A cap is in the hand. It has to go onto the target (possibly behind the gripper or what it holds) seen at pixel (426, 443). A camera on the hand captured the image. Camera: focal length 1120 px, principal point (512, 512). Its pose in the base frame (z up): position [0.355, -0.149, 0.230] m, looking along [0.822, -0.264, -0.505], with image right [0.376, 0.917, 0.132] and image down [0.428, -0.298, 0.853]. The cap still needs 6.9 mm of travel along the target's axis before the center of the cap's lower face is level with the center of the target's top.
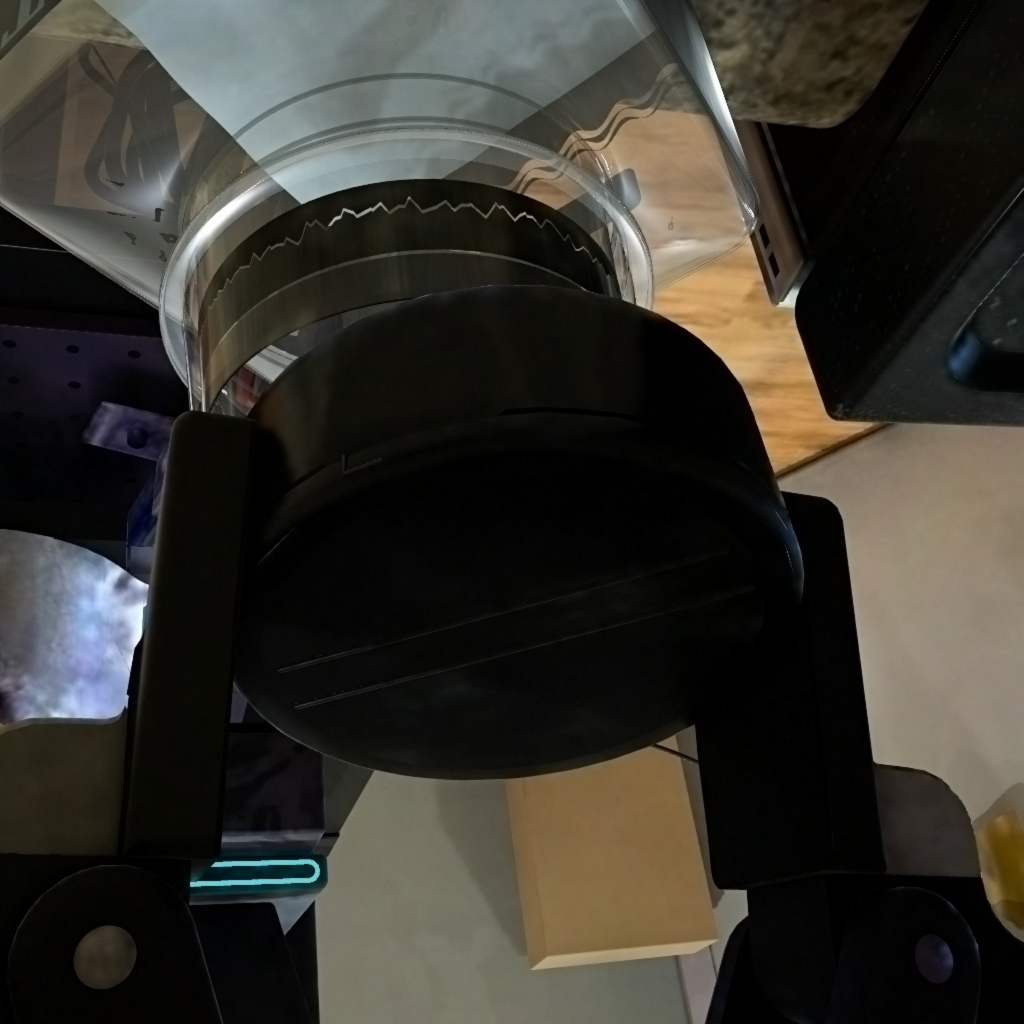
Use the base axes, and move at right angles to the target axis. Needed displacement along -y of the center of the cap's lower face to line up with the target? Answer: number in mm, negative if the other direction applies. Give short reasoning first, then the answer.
Move right ≈ -6.7 mm, along [0.35, 0.94, 0.00]
Move to the far side ≈ -0.6 mm, along [0.94, -0.35, 0.00]
y: -6.7 × 0.94 + -0.6 × -0.35 = -6.1 mm
Answer: 6.1
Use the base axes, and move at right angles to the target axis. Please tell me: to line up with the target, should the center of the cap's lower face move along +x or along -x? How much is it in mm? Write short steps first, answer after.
Move right ≈ -6.7 mm, along [0.35, 0.94, 0.00]
Move to the far side ≈ -0.6 mm, along [0.94, -0.35, 0.00]
x: -6.7 × 0.35 + -0.6 × 0.94 = -2.9 mm
Answer: -x, 2.9 mm
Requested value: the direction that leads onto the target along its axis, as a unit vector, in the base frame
[0.00, 0.00, -1.00]
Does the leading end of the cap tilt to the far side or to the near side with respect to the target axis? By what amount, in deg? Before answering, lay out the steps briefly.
If it were straight, the cap would be seen about 59° from end-on
It's seen about 48° from end-on
Its back end leans 59 - 48 = 11° to the near side, so its leading end points to the far side
Answer: far side, 11°
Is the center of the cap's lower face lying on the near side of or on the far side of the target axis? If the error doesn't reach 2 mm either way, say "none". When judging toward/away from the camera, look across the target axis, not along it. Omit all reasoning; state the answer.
none
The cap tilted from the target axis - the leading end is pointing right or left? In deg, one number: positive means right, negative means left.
1
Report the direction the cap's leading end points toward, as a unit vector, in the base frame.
[0.18, -0.04, -0.98]
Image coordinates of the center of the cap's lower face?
(497, 492)
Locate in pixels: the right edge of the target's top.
(652, 414)
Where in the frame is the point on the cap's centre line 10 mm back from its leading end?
(506, 567)
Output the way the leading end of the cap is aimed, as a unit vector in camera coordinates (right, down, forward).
[-0.10, -0.75, 0.65]
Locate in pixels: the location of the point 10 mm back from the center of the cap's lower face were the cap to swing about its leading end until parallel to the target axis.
(509, 576)
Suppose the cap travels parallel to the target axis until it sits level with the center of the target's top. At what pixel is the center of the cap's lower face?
(489, 438)
